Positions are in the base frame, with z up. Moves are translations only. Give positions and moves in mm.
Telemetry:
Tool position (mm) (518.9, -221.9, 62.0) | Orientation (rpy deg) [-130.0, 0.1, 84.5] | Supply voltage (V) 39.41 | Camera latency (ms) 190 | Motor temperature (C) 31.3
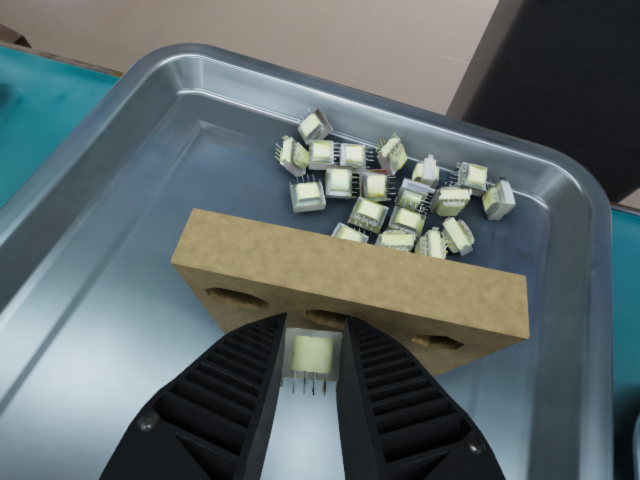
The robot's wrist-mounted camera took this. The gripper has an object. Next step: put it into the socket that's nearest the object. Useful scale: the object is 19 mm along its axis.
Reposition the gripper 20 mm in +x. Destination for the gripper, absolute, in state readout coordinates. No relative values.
(538.9, -221.9, 62.0)
